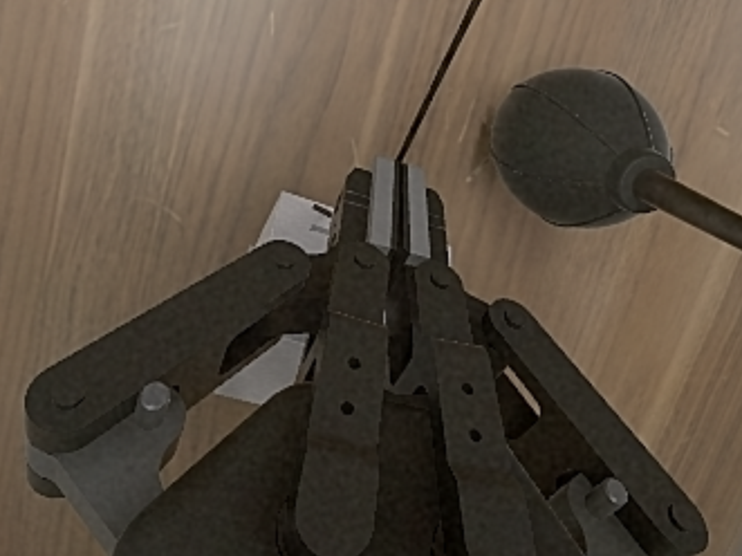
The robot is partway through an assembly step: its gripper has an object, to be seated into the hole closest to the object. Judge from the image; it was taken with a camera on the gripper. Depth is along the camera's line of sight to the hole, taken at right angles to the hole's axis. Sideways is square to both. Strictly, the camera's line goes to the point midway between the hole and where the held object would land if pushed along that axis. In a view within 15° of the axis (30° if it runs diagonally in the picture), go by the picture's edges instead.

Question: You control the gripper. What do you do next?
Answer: Swing the object's back end 6 degrees right and 4 degrees to the near side, pivoting on its leading end. Turn it 15 degrees counterclockwise, as seen from its back end. Shift the object 2.7 mm right. Then push it straight in.
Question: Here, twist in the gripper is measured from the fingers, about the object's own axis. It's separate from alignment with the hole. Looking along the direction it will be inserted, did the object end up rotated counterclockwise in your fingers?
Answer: No
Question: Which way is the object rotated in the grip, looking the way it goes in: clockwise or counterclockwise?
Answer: clockwise
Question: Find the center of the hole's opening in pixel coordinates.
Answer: (339, 235)
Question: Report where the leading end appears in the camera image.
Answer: (338, 222)
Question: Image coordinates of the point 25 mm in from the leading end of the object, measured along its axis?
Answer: (362, 166)
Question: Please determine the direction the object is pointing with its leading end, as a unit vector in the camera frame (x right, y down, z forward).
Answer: [-0.33, 0.71, 0.62]
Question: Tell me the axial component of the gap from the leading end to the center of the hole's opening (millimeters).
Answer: 5.9
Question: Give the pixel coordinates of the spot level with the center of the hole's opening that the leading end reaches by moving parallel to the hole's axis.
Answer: (331, 232)
